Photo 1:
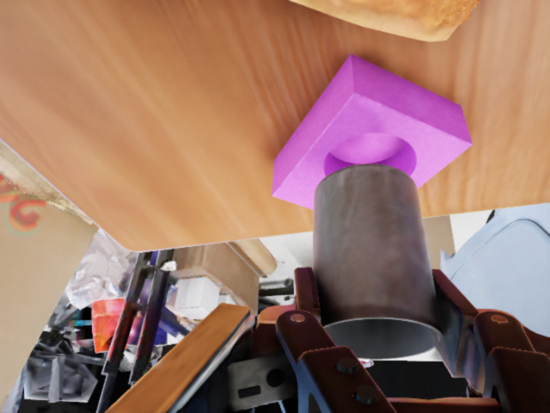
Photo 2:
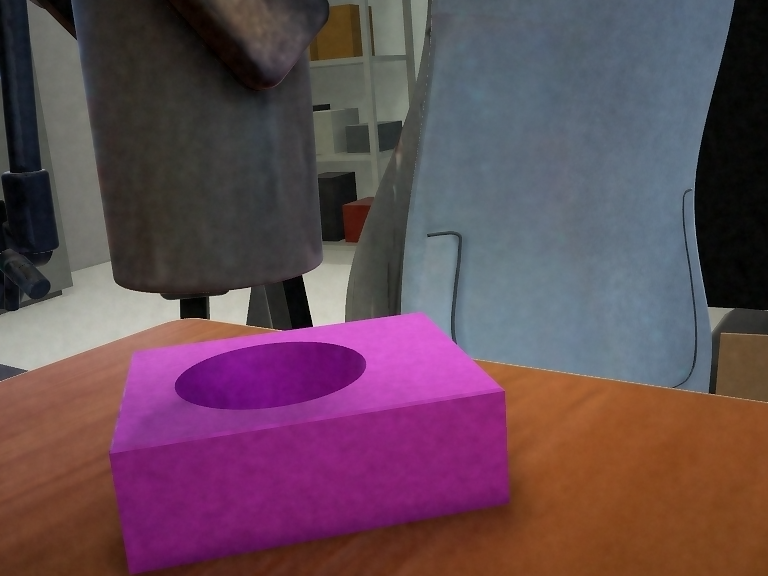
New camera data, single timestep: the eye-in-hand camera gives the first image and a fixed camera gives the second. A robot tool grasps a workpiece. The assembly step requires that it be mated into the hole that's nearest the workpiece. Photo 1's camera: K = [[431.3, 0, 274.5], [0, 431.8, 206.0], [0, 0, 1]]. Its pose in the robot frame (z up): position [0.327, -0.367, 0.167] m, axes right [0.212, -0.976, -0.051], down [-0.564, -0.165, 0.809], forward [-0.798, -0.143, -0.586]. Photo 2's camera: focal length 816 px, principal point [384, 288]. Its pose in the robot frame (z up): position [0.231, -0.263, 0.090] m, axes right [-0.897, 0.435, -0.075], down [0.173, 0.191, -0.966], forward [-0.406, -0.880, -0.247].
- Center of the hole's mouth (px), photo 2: [271, 371]
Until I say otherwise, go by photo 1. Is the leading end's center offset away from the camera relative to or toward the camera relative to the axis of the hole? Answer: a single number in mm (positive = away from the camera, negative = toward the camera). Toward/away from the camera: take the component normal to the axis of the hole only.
-13.6
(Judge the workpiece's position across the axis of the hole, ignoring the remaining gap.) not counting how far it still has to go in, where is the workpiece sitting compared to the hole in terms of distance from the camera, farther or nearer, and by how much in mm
nearer, 13.6 mm
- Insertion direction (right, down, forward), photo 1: [0.05, -0.81, 0.59]
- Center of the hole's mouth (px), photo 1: [369, 166]
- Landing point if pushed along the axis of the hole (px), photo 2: [237, 394]
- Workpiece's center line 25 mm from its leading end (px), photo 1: [368, 247]
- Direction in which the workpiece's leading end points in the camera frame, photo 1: [0.06, -0.82, 0.57]
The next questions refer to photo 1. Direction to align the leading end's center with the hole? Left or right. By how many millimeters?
3.4 mm right
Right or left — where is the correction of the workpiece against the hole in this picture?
Right
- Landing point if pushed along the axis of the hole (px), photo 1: [360, 147]
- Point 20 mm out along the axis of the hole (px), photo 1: [372, 199]
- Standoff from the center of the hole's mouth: 28.2 mm
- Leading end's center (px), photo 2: [221, 268]
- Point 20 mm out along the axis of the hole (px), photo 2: [262, 288]
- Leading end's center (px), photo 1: [364, 196]
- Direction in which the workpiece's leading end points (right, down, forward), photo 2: [0.06, 0.97, 0.24]
